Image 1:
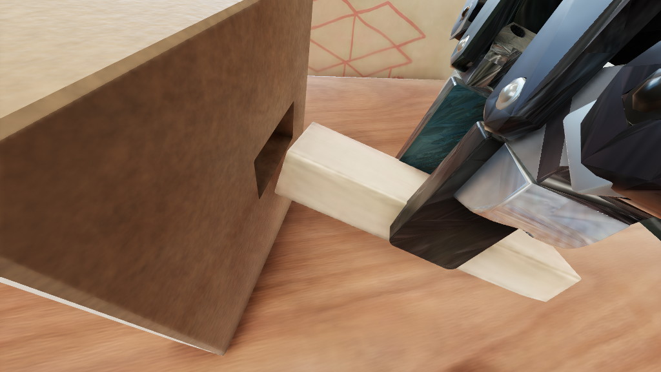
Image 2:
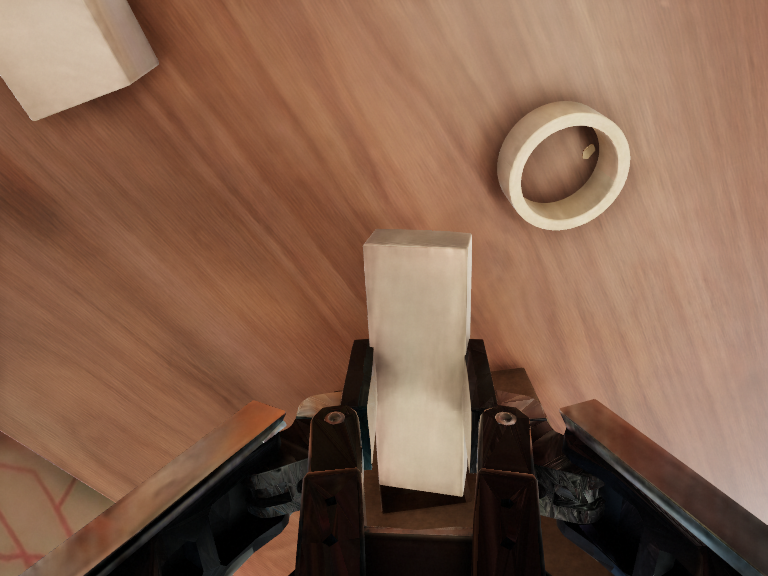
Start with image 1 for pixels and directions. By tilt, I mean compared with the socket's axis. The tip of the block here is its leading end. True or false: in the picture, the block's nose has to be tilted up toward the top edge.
False
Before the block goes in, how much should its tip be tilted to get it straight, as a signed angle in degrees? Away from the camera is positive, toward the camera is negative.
+5°
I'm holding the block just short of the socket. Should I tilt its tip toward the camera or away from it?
Away from the camera.
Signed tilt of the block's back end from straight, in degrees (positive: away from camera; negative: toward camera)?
+5°
